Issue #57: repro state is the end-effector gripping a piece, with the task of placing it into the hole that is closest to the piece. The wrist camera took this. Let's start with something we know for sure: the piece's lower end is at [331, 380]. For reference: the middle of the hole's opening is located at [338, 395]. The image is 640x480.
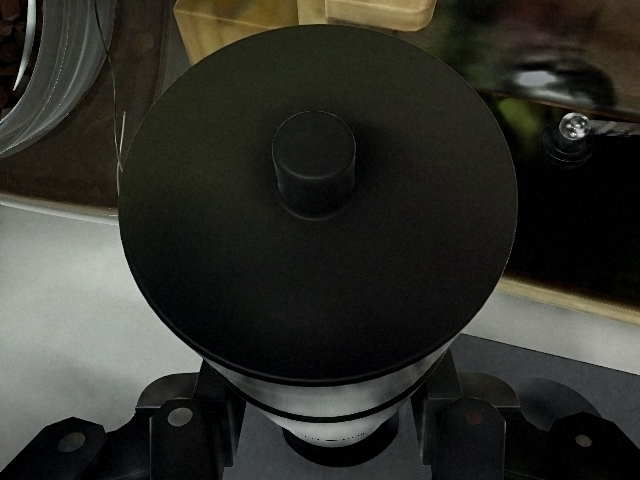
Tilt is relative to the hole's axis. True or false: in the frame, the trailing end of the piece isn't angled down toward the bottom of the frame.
False
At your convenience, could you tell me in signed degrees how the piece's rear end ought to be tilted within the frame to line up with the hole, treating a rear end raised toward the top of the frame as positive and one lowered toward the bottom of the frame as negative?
+5.9°
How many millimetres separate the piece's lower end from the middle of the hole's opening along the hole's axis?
Unclear when looking along the axis: about 0 to 14 mm. A side view would help.
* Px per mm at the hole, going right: 2.9
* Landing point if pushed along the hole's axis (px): [332, 383]
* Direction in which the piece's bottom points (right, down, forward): [0.03, 0.36, 0.93]
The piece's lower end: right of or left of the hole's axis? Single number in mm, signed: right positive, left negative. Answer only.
-2.1
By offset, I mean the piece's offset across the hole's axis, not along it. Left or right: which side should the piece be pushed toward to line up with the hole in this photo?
right
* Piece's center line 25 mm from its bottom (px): [331, 368]
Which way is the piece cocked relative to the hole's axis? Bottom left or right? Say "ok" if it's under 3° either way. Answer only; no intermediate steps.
ok
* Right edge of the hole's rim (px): [406, 394]
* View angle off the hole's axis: 12.6°
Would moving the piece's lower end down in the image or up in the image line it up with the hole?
Down
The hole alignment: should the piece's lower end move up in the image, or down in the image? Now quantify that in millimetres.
4.2 mm down
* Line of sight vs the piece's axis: 8.0°
